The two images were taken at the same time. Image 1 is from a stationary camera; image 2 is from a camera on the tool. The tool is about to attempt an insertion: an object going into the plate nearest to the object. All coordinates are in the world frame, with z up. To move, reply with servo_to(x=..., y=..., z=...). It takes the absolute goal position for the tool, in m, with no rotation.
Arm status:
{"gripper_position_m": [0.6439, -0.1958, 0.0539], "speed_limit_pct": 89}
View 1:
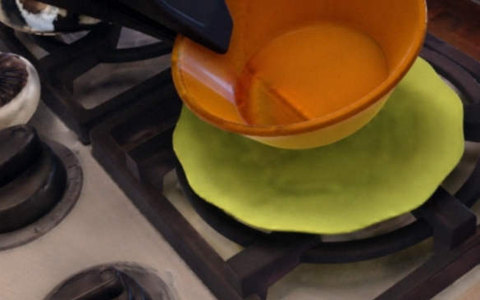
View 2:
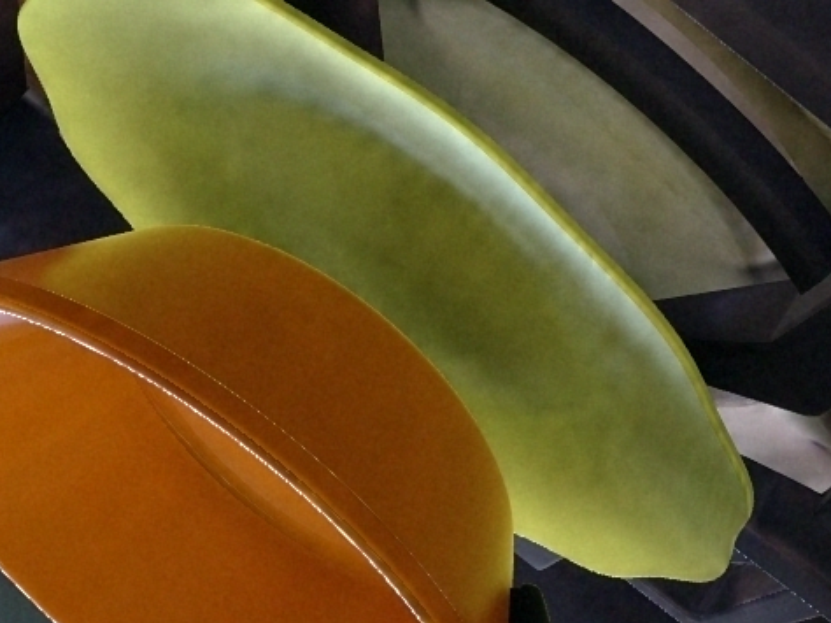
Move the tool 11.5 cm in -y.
servo_to(x=0.6439, y=-0.3108, z=0.0539)
